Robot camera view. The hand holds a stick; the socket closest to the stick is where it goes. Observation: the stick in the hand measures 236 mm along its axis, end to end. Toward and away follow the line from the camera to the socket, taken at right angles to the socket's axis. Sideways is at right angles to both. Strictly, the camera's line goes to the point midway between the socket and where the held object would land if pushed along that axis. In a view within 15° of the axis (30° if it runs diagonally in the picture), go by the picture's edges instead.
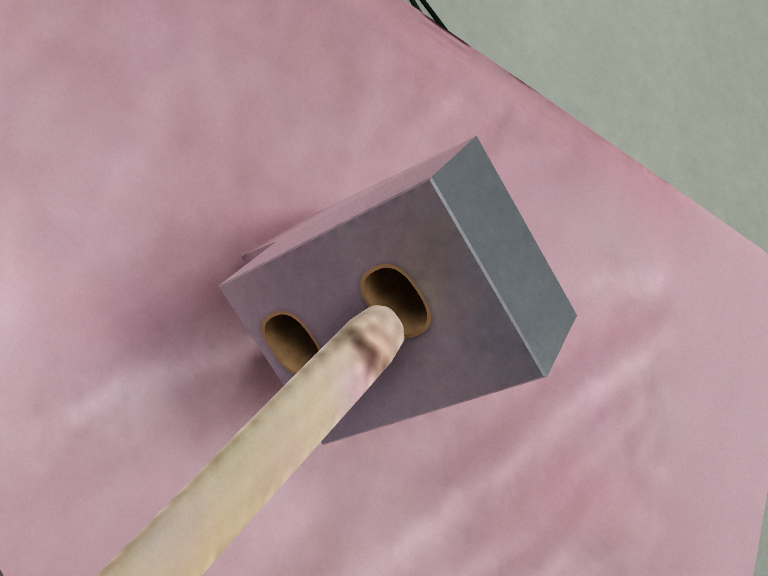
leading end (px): [390, 319]
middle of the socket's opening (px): [395, 301]
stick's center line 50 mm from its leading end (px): [264, 453]
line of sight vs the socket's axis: 37 degrees
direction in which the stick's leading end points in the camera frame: [0.56, -0.57, 0.61]
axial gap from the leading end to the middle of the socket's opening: 2.4 mm
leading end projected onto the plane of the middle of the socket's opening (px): [394, 314]
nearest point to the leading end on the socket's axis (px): [391, 306]
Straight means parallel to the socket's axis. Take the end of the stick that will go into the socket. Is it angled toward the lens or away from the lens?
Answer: Toward the lens
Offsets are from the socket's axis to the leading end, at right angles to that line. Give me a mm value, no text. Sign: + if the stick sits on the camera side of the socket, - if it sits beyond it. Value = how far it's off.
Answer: -3.4
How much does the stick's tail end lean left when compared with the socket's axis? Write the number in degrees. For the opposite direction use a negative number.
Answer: 2
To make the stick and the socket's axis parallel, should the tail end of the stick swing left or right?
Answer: right
